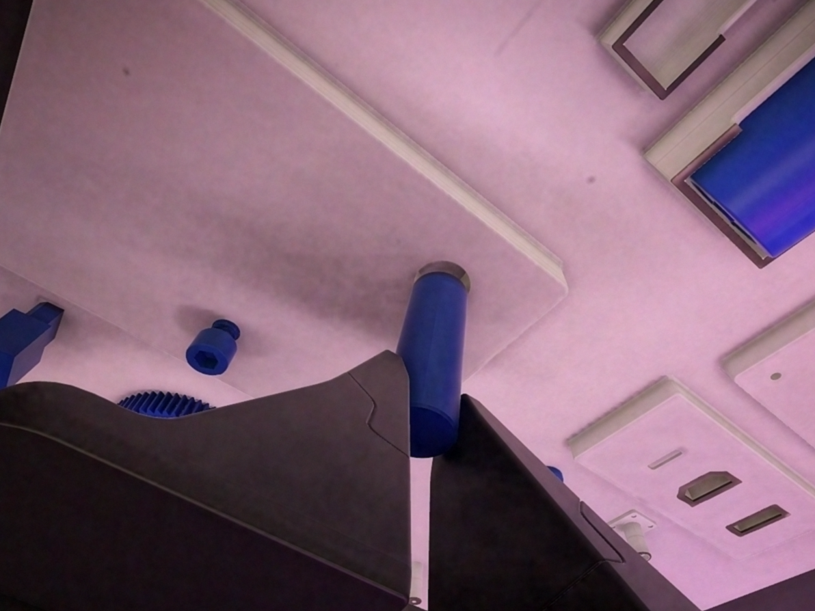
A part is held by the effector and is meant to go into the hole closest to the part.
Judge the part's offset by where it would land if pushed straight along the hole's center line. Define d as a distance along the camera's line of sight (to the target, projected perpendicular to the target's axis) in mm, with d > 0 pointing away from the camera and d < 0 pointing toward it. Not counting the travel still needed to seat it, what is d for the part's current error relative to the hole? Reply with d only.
-1.9
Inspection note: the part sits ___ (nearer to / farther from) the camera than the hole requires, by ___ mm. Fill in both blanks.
Nearer to, 1.9 mm
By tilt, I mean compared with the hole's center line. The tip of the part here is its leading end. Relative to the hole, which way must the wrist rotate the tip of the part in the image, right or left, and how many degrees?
Left, 4 degrees
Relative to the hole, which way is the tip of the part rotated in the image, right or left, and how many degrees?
Right, 4 degrees
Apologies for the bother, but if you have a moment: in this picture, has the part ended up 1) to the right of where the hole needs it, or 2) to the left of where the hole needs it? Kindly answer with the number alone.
2
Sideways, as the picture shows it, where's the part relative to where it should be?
Too far left
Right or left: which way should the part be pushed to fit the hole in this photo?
It should be pushed to the right.
